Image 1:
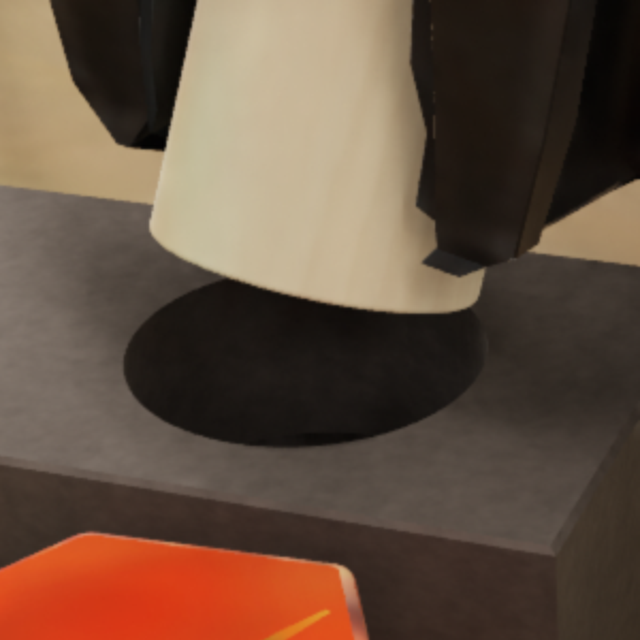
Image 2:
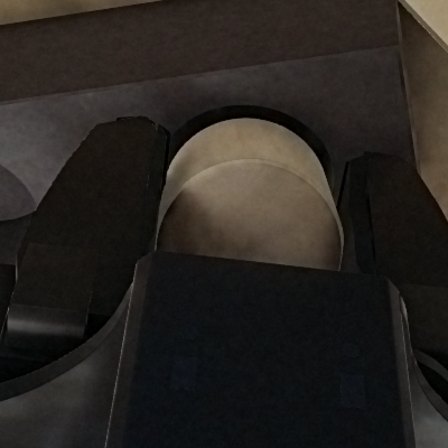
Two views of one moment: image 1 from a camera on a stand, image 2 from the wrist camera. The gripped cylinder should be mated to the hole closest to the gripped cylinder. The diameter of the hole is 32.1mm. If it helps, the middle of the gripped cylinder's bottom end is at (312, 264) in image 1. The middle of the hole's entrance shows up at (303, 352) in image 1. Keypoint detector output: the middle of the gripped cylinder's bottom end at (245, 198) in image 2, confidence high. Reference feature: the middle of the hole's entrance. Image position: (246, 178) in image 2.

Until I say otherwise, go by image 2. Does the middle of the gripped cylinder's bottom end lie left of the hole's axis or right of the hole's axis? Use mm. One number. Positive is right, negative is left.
0.2
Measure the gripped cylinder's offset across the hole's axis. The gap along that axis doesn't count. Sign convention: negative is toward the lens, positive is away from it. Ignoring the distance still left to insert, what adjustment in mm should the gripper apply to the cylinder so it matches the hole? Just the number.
1.7
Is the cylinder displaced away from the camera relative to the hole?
No
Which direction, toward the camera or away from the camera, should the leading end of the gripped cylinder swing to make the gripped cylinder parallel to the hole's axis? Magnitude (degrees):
toward, 22.4°
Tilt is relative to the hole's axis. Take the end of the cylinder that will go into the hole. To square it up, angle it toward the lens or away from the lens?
Toward the lens
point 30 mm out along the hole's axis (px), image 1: (283, 45)
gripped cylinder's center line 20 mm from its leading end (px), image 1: (363, 42)
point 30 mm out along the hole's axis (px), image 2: (235, 288)
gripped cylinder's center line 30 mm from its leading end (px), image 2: (249, 252)
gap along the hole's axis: 8.2 mm
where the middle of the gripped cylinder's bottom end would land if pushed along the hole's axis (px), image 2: (248, 171)
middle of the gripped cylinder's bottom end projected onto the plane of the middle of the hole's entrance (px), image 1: (317, 344)
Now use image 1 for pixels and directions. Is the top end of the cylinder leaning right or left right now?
Right
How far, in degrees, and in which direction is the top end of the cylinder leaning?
16.1° to the right
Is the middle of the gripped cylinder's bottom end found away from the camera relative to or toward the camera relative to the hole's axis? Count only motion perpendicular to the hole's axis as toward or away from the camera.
away
